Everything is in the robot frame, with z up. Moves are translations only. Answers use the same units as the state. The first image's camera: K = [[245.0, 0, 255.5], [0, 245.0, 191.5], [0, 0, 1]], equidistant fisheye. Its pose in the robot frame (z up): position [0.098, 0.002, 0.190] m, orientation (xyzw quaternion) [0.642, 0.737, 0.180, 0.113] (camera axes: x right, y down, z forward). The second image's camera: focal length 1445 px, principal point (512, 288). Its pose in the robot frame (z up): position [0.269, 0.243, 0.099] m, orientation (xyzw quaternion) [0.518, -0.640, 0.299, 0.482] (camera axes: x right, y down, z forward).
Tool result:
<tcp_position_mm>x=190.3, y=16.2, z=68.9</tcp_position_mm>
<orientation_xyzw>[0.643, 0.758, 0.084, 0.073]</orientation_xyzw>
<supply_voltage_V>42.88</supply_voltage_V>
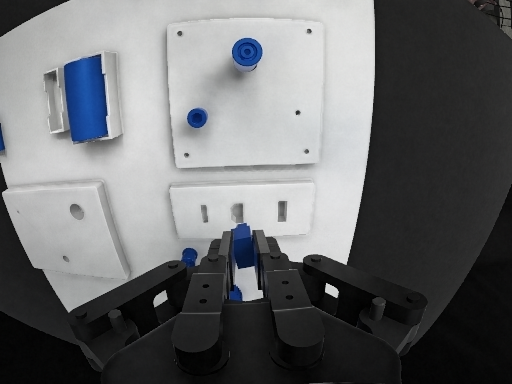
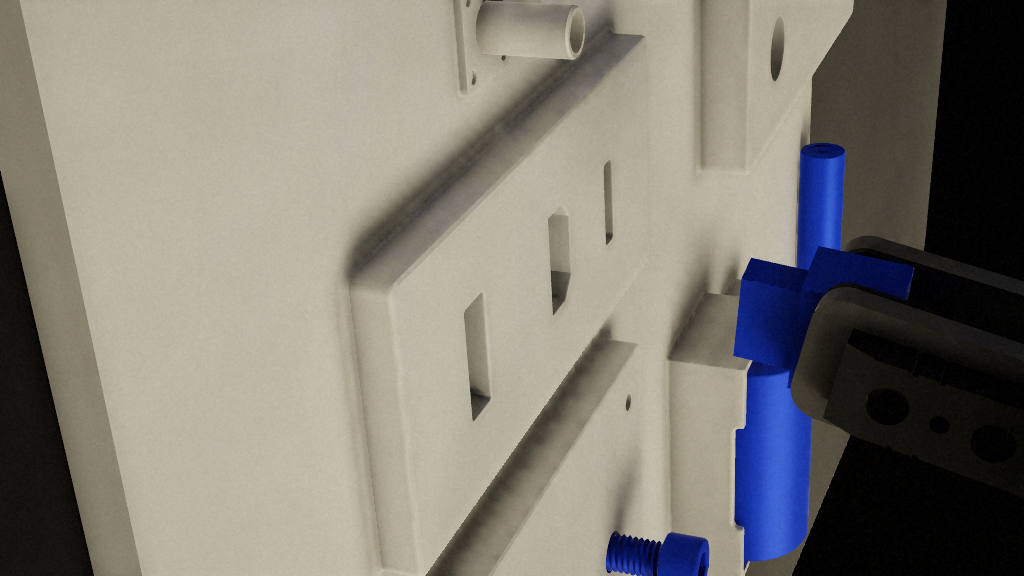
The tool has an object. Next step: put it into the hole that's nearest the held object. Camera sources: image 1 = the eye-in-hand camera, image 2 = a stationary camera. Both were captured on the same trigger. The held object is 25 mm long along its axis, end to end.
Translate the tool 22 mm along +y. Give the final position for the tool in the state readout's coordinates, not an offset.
x=190.3, y=38.2, z=68.9
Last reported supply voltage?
42.88 V
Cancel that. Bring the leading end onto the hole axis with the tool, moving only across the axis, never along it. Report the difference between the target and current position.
x=3.2, y=-4.2, z=0.0
